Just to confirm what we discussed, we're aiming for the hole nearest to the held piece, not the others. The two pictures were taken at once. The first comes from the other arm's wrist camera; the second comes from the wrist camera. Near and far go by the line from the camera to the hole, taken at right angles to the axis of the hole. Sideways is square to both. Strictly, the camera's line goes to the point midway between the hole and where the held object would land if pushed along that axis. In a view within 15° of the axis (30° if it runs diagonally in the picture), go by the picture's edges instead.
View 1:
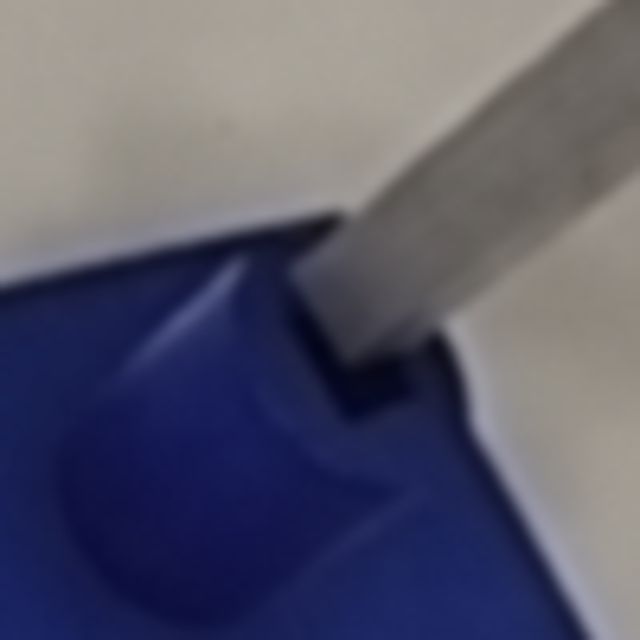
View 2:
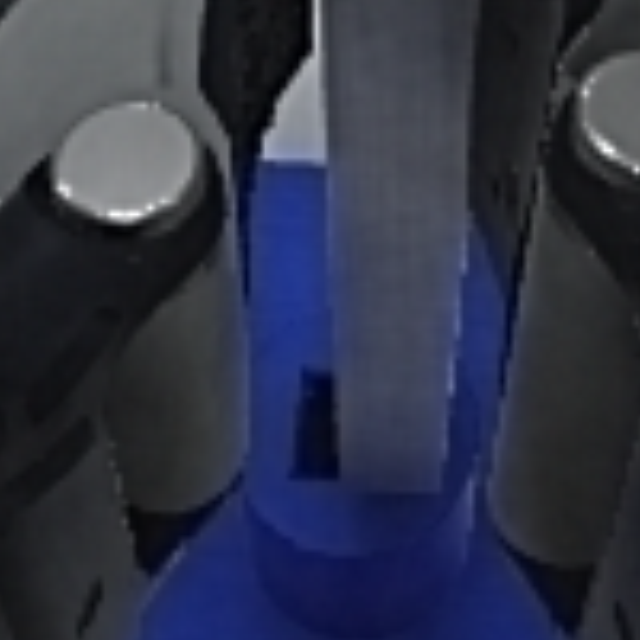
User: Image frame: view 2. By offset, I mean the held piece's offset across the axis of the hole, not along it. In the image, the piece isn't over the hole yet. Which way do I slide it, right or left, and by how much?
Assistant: Left, 5.5 mm

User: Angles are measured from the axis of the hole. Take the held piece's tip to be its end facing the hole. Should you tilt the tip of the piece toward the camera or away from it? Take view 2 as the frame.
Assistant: toward

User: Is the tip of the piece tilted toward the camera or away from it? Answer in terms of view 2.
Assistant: away

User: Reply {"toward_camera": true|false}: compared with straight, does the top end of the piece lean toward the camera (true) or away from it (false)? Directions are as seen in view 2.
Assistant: {"toward_camera": true}

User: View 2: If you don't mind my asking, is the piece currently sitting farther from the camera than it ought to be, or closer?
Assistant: closer
